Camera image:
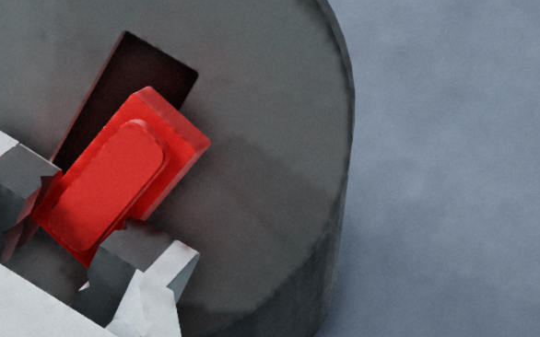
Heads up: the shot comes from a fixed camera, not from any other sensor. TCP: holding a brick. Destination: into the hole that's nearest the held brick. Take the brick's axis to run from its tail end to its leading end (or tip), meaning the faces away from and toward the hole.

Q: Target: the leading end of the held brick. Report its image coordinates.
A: [128, 174]
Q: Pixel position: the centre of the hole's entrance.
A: [120, 124]
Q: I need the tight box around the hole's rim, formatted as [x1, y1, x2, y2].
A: [41, 28, 200, 218]
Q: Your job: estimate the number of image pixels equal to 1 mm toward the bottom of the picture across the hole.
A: 5.2
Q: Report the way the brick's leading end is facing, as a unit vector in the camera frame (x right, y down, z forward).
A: [0.26, -0.18, 0.95]
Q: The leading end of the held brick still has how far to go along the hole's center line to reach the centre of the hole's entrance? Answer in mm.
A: Can't tell exactly from nearly end-on: roughly 0 to 29 mm. A side view would help.
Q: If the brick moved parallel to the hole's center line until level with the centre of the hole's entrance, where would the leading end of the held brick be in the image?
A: [132, 170]
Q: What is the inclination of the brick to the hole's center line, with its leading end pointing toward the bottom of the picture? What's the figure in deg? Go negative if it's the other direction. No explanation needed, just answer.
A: -2
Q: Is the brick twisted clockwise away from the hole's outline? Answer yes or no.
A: Yes
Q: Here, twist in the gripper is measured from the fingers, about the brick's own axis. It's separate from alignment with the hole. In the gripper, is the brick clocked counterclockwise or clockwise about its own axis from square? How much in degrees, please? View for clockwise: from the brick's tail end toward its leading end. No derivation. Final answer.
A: Clockwise, 12°
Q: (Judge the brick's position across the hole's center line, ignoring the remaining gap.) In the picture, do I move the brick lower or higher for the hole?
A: Move it higher in the picture.
